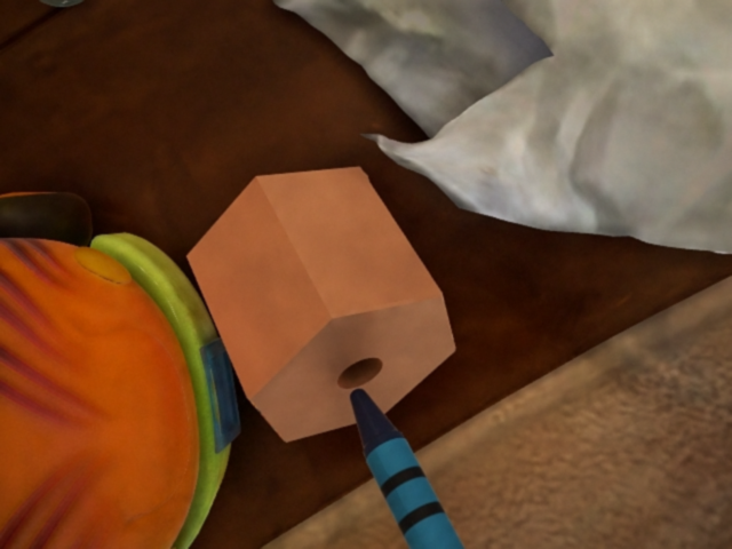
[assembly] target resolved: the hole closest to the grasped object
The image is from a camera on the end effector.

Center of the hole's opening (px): [360, 373]
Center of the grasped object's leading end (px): [355, 390]
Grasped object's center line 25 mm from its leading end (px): [420, 517]
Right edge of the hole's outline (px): [382, 361]
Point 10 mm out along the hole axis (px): [384, 419]
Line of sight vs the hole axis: 63°
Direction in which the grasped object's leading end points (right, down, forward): [-0.43, -0.73, 0.53]
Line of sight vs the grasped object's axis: 65°
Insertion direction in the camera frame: [-0.43, -0.72, 0.55]
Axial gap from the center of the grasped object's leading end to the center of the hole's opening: 2.5 mm
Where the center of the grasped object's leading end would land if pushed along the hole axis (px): [349, 379]
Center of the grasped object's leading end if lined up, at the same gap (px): [366, 384]

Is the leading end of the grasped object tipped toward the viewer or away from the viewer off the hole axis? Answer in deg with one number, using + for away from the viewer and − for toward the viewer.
-1
